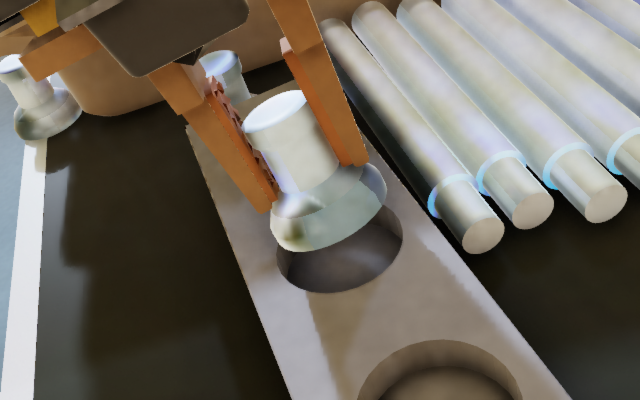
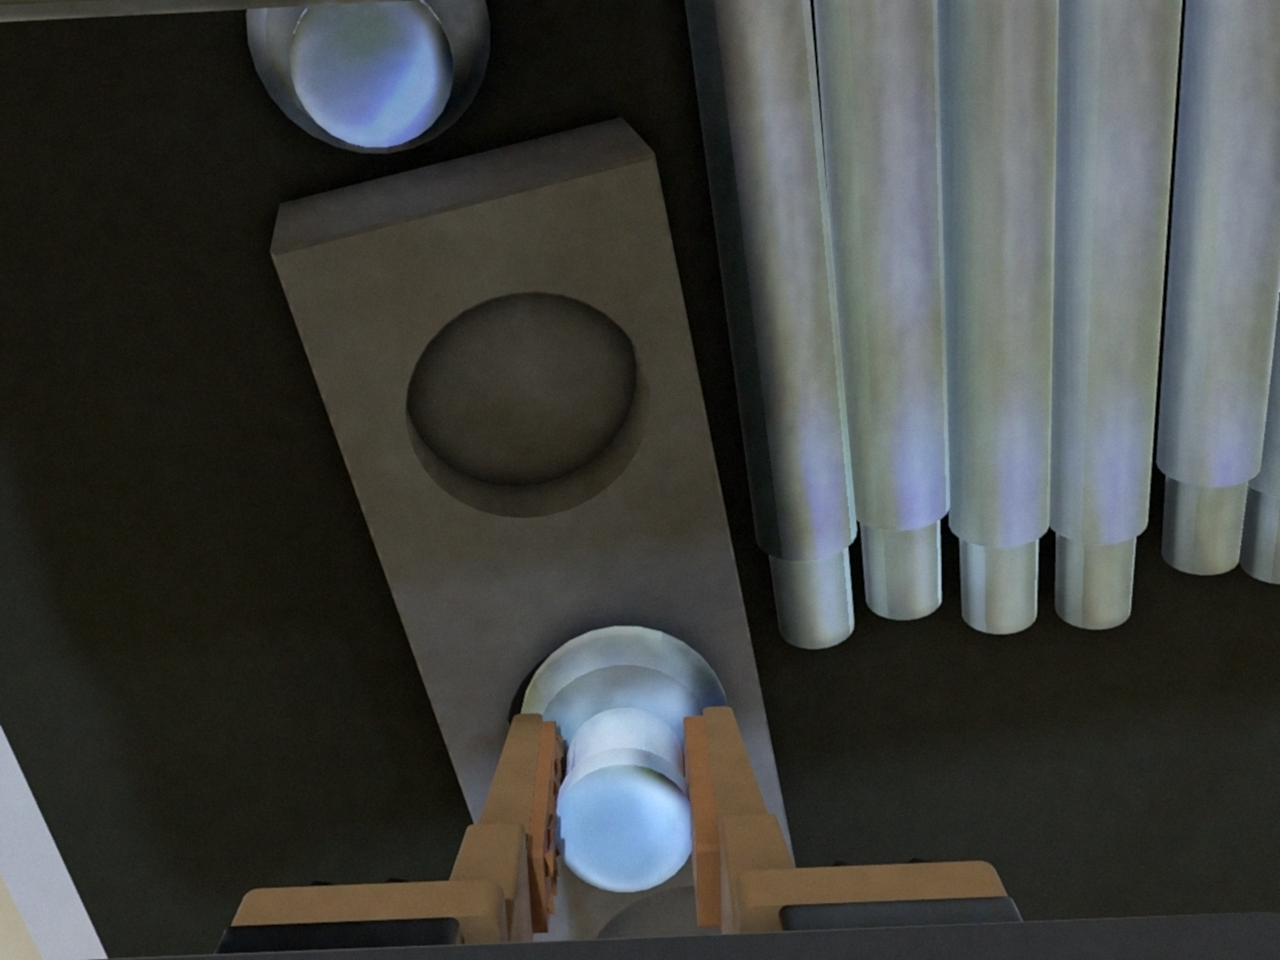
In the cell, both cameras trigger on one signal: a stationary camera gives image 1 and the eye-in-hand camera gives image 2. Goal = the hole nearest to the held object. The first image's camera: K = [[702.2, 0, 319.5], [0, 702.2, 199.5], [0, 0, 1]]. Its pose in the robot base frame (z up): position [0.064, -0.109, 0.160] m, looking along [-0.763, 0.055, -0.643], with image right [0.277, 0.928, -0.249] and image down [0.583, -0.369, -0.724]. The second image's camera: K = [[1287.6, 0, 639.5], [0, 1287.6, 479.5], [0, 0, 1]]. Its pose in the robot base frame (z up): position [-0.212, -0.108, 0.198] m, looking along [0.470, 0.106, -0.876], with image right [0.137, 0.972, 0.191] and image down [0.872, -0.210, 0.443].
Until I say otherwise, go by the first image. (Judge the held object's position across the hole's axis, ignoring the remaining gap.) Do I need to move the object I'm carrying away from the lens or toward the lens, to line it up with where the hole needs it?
I need to move it toward the lens.

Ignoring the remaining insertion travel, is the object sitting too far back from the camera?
Yes.

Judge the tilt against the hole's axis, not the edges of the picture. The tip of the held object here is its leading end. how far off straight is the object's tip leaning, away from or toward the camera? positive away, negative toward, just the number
-13°

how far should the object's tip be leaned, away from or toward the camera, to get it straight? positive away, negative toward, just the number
+13°

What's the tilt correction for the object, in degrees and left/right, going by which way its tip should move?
10° left
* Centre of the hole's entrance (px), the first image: [338, 242]
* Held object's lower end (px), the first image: [330, 211]
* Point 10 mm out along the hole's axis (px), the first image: [329, 217]
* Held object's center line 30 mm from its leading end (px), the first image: [280, 120]
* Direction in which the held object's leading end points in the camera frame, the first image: [0.44, 0.78, 0.45]
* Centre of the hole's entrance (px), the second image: [614, 719]
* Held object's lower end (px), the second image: [625, 723]
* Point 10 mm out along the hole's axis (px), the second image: [624, 757]
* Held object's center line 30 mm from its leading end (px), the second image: [625, 818]
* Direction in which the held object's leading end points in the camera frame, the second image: [-0.01, -0.25, 0.97]
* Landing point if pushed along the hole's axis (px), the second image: [616, 695]
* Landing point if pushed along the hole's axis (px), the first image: [337, 230]

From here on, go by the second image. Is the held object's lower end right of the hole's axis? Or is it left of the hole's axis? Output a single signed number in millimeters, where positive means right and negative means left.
2

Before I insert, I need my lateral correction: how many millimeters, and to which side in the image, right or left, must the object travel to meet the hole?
2 mm, left
